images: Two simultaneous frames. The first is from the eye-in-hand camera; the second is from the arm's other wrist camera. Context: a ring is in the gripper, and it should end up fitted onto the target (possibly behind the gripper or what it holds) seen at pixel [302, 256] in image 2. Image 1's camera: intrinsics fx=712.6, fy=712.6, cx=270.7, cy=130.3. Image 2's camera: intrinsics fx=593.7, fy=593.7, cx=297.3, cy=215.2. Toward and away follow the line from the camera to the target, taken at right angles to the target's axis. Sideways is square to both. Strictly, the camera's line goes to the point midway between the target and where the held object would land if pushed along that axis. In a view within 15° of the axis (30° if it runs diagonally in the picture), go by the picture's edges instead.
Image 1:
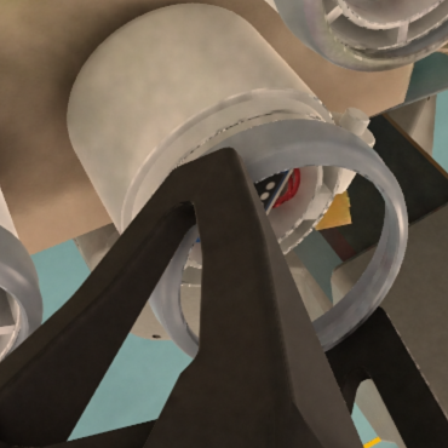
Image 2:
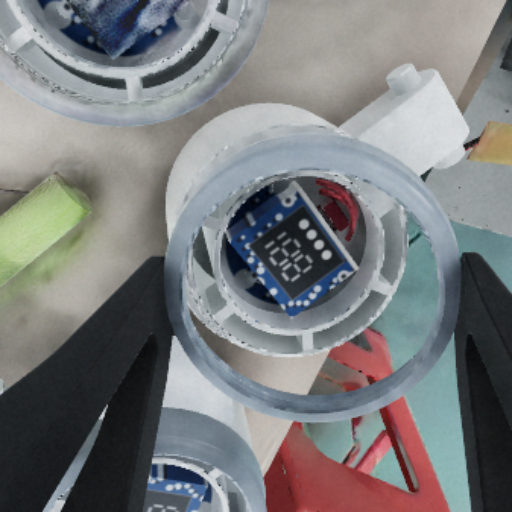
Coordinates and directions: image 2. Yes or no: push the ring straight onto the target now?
No. Tilt the ring's tail end 16° right, pivoting on its leading end. Then push it straight on.
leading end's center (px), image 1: (273, 241)
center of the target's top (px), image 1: (251, 209)
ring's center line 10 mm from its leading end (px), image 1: (292, 267)
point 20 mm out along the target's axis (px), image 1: (296, 271)
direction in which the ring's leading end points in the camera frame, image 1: [-0.38, -0.42, 0.82]
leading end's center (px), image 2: (312, 275)
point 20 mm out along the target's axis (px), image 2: (326, 293)
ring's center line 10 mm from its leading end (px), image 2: (310, 295)
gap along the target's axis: 11 mm
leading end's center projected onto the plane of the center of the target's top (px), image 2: (300, 257)
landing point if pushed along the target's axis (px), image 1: (250, 209)
